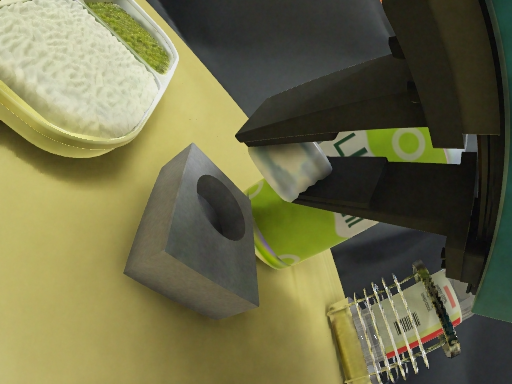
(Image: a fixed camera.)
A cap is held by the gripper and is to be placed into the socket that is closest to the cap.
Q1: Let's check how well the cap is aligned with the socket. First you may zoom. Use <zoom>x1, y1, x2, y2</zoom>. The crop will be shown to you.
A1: <zoom>130, 70, 350, 290</zoom>
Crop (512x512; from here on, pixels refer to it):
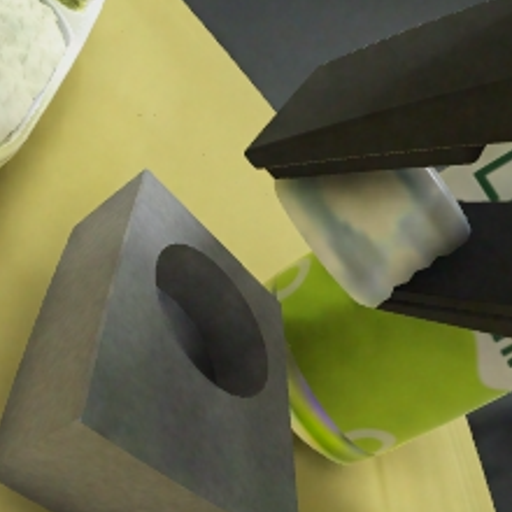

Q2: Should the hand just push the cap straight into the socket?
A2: No. Swing the cap's back end 5° down in the image and 7° closer to the camera, pivoting on its leading end. Move the cap 1.5 mm down in the image and 3.7 mm closer to the camera. Then guide it straight in.
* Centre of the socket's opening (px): x=216, y=318
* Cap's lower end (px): x=320, y=244
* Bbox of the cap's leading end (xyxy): [269, 179, 368, 312]
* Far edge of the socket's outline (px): x=245, y=299
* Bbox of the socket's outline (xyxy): [155, 243, 268, 397]
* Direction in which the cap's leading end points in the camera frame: [-0.79, 0.58, 0.20]
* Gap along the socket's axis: 22.9 mm
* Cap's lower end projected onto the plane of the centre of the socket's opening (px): x=219, y=306
